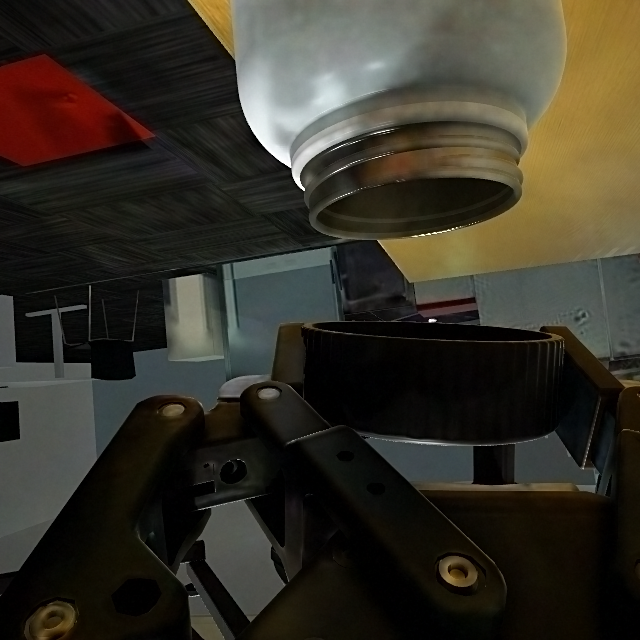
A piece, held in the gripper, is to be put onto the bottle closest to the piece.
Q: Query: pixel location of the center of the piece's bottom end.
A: (427, 328)

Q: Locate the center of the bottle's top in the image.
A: (413, 213)

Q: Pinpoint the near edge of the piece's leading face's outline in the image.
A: (425, 340)

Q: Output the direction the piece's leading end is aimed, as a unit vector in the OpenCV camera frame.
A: [0.03, -1.00, -0.06]

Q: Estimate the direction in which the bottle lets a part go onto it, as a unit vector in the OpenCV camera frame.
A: [-0.09, -0.99, 0.10]

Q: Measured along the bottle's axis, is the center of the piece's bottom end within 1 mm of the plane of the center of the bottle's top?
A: No

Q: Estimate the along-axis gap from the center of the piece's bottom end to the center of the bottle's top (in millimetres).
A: 32.5 mm

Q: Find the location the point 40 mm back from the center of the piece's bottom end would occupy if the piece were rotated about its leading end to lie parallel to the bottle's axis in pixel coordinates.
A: (444, 481)

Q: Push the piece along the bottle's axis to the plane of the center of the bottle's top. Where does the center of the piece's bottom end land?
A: (414, 211)

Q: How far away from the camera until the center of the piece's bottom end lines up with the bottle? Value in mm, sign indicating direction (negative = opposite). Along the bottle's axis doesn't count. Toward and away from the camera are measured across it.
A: 2.5

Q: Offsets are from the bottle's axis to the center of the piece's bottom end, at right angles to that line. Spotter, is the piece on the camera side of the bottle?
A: Yes

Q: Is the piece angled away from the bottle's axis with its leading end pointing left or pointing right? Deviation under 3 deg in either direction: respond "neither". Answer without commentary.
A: Right

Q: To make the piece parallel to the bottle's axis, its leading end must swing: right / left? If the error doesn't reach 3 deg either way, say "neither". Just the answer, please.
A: Left

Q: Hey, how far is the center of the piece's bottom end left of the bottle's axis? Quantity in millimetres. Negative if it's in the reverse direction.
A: -0.6

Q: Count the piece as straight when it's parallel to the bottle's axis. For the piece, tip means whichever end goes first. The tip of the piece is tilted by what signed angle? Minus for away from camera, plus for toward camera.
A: +8.1°
